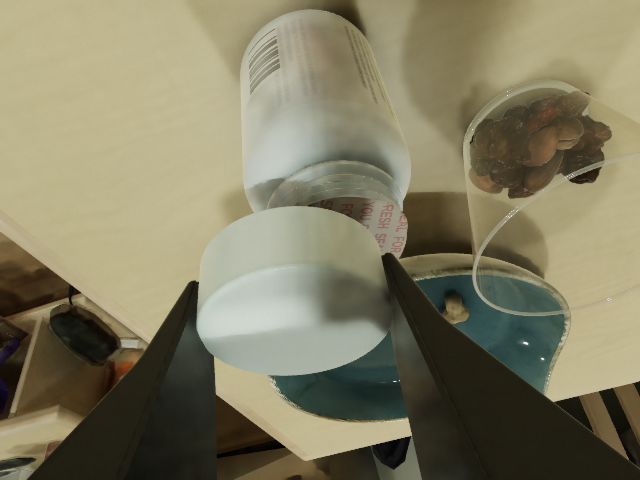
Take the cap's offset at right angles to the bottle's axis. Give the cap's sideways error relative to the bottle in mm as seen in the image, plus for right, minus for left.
-13.5 mm
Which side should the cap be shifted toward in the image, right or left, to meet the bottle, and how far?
Right, 13.5 mm
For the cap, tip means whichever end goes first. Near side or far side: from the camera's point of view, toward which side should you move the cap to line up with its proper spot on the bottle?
Far side
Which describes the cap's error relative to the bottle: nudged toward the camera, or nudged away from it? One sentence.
It's nudged toward the camera.
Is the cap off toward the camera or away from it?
toward
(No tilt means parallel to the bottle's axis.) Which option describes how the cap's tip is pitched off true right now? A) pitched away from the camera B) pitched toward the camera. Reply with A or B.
A
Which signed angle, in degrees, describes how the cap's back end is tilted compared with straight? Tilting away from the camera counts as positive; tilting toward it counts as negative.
-2°
